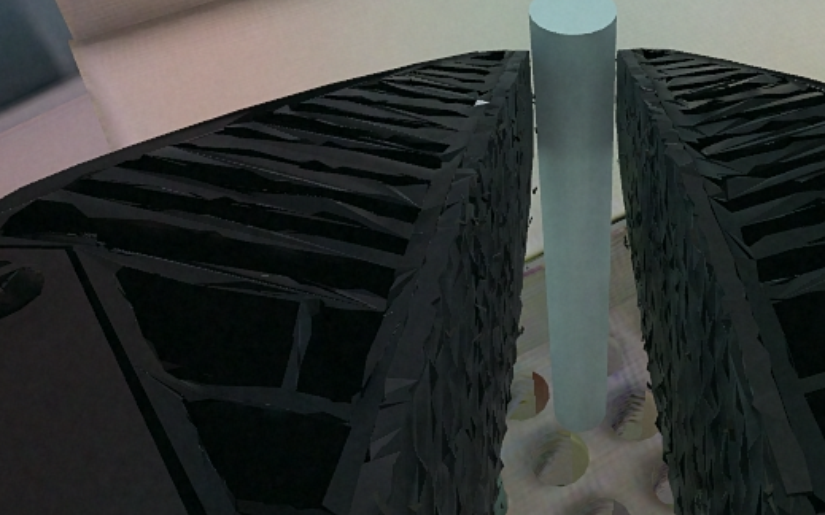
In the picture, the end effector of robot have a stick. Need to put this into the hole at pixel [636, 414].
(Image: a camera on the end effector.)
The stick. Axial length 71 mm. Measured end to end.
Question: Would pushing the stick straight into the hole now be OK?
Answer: Not yet. Swing the stick's back end 5° to the near side, pivoting on its bottom. Move the stick 8.6 mm right and 1.0 mm to the far side. Then slide it straight in.
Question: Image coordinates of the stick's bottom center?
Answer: (580, 411)
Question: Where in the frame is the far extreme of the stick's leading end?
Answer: (581, 389)
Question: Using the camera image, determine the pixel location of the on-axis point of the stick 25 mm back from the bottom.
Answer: (578, 307)
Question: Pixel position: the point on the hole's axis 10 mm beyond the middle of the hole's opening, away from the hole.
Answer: (639, 382)
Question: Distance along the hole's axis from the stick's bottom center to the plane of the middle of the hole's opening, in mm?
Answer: 2.4 mm
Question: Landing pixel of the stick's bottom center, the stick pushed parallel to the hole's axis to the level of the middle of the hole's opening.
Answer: (580, 418)
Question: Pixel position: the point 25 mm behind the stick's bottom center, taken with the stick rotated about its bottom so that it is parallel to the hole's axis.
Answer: (579, 321)
